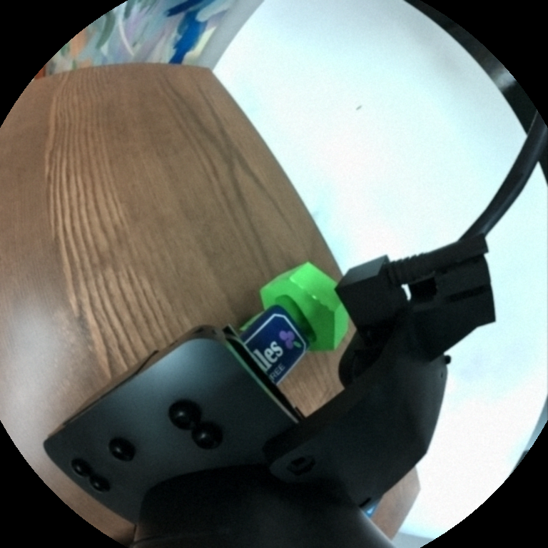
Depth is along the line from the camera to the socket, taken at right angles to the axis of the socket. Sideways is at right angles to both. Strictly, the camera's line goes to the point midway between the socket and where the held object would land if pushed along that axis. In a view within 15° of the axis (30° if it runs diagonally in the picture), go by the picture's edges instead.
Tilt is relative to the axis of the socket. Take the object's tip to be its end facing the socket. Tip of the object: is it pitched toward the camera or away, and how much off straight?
Toward, 8°
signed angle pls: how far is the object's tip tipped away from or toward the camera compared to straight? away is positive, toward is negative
-8°
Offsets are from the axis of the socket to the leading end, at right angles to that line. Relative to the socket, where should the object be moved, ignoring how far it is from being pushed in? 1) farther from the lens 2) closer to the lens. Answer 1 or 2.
2
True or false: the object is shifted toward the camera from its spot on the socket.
False
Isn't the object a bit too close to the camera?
No
